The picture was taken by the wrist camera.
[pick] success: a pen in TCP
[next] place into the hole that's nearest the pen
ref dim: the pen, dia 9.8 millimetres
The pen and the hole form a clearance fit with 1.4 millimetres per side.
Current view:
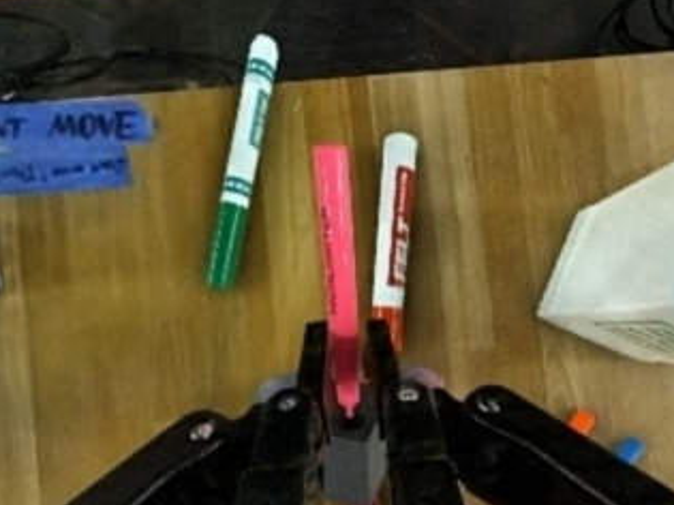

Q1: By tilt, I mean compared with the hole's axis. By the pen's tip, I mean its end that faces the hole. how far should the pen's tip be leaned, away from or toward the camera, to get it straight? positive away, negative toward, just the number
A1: -9°
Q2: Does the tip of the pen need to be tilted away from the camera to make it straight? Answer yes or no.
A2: no
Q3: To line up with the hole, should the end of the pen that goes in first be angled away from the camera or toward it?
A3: toward
